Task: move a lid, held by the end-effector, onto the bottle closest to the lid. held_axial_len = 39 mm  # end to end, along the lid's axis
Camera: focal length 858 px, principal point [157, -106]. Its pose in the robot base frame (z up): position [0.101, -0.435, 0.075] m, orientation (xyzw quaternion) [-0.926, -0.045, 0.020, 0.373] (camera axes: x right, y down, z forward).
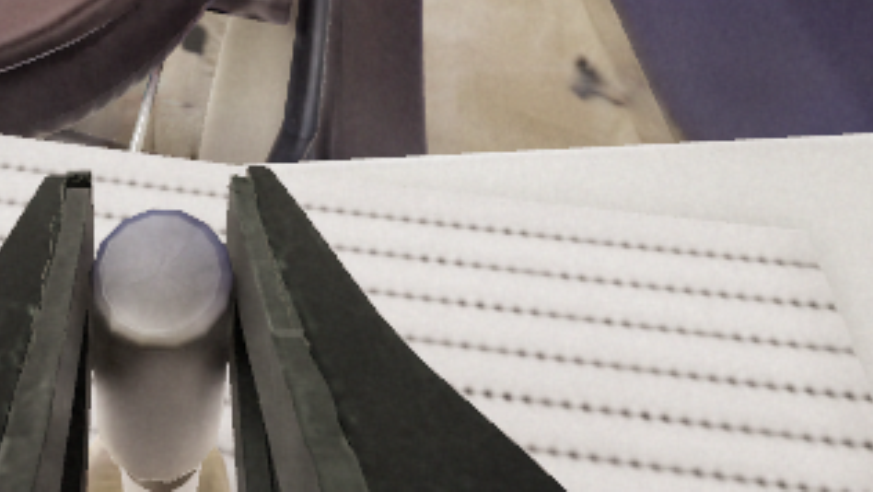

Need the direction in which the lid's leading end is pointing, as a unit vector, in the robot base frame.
[0.00, -0.08, -1.00]

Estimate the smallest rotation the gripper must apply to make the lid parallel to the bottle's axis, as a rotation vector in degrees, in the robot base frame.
[4, 0, 0]

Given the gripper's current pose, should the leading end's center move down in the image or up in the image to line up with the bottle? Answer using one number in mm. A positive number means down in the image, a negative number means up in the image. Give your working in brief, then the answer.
Leading end at [159, 411], bottle at [160, 439]
Gap along the axis ≈ 14.0 mm
Pushed straight on, it lands at [159, 438]
Its miss has a component of 1.4 px up in the image
Scale that way ≈ 8.52 px/mm
Offset = 1.4 / 8.52 = 0.2 mm
Final answer: 0.2

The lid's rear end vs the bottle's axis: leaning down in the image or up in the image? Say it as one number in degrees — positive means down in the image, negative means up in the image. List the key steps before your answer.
Leading end at [159, 411]
30 mm back along its center line: [161, 308]
If it were straight, that would be at [158, 333]
The difference has a component of 24.5 px up in the image
At about 10.61 px/mm, that's 24.5 / 10.61 = 2.3 mm
Its rear end leans asin(2.3 / 30) = 4° that way, so its leading end points down in the image
Final answer: -4
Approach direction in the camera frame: [0.00, 0.69, 0.72]
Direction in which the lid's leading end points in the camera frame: [-0.01, 0.75, 0.66]
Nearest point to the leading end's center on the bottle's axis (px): [160, 413]
